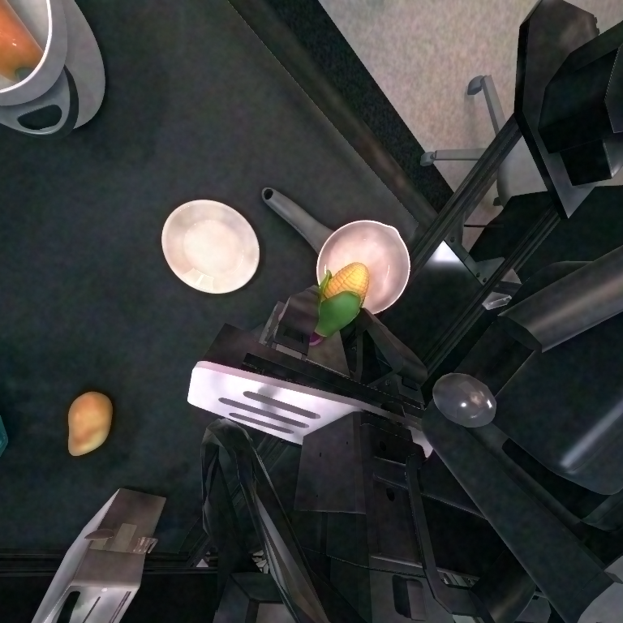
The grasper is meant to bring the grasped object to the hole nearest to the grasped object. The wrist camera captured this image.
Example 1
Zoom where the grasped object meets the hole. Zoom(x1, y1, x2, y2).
zoom(250, 240, 390, 380)
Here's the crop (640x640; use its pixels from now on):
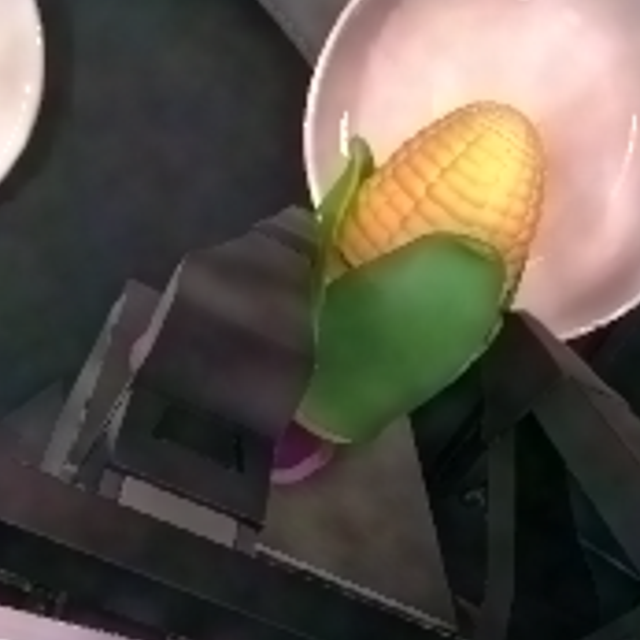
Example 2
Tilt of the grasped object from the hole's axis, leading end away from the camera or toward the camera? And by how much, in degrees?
away, 2.2°
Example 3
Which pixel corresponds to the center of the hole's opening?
[237, 398]
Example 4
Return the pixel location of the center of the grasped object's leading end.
[319, 408]
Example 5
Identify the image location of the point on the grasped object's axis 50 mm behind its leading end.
[439, 230]
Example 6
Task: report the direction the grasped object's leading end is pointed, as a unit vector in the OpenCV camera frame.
[-0.47, 0.76, 0.44]
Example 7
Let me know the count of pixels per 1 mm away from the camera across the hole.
2.1
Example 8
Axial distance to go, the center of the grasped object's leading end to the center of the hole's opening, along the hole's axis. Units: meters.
0.0090 m
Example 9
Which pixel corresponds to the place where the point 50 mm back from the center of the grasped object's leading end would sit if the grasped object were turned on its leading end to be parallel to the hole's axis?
[440, 228]
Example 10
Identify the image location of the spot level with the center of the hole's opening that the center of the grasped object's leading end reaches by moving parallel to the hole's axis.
[300, 437]
